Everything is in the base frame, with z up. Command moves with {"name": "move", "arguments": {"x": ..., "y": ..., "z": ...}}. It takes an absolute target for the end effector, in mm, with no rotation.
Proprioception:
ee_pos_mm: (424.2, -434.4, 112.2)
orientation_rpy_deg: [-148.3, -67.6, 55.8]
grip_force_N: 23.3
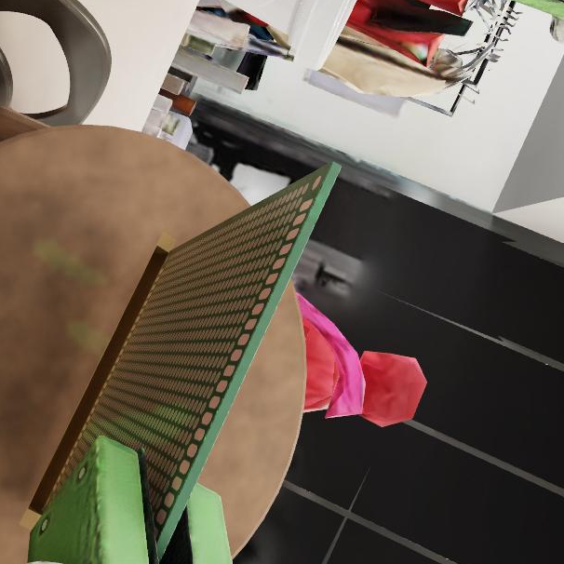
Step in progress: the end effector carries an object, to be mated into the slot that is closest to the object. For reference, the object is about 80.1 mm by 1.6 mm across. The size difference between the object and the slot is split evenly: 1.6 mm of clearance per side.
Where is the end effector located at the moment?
(424.2, -434.4, 112.2)
